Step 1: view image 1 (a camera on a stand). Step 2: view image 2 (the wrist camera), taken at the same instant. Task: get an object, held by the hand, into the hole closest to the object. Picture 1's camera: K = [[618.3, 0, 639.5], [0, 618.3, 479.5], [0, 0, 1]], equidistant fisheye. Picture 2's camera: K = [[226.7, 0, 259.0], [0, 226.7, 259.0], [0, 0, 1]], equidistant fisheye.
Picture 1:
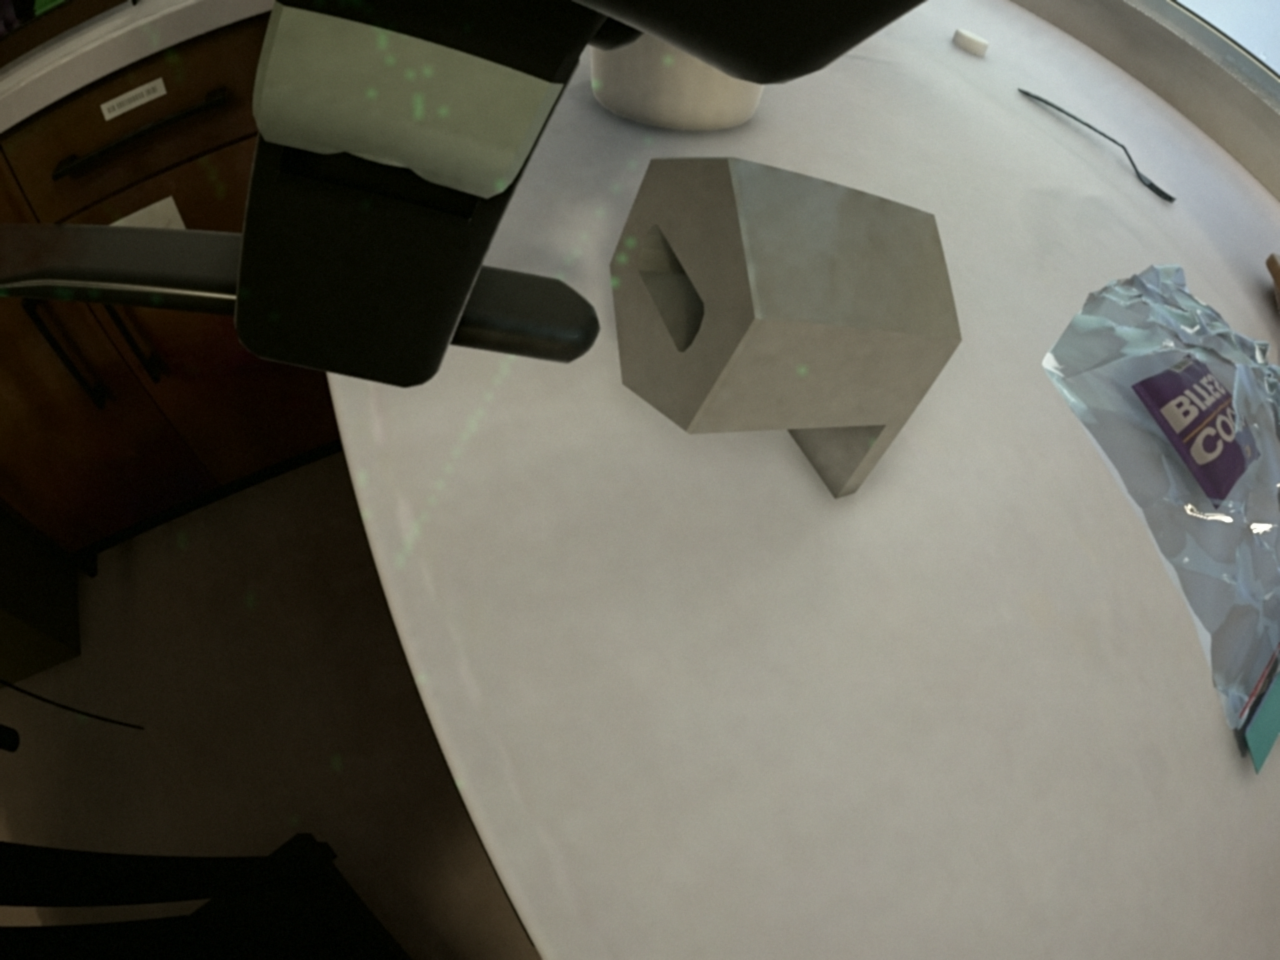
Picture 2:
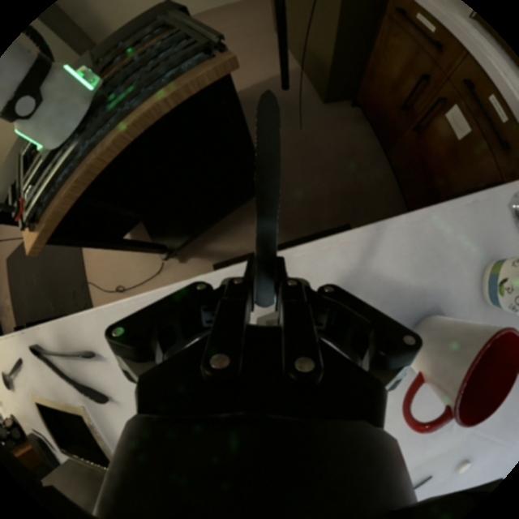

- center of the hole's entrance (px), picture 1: (667, 285)
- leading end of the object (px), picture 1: (596, 325)
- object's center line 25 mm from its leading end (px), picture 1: (390, 289)
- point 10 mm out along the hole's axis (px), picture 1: (602, 281)
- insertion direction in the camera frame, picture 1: [0.89, -0.09, 0.44]
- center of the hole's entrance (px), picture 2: (279, 321)
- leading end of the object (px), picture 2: (264, 307)
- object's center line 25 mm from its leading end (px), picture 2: (265, 276)
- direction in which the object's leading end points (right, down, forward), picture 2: [-0.02, 0.96, 0.29]
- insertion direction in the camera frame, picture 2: [0.16, 0.96, 0.21]
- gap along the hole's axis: 13.4 mm
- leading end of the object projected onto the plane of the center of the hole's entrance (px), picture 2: (267, 322)
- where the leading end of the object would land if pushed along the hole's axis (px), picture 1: (691, 328)
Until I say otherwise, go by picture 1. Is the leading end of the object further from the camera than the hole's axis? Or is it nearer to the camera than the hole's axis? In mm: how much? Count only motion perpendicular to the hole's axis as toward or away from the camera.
7.1 mm nearer
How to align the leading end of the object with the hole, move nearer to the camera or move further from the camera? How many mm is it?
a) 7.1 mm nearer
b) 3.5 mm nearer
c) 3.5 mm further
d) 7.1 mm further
d
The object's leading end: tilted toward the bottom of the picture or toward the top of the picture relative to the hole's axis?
down
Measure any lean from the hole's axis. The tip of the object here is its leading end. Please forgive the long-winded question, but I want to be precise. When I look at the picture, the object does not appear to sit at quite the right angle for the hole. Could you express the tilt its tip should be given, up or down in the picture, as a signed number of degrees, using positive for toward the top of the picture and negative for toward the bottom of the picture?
+10°
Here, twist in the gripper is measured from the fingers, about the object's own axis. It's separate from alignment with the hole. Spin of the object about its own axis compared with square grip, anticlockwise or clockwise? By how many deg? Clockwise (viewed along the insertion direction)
9° anticlockwise
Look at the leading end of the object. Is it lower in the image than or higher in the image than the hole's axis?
lower
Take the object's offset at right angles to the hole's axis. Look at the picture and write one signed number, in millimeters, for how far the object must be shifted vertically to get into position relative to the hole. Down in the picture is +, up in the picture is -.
-5.7 mm
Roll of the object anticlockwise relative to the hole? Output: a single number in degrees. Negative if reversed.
11
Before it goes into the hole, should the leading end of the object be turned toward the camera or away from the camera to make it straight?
away
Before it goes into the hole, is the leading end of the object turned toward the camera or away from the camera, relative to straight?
toward
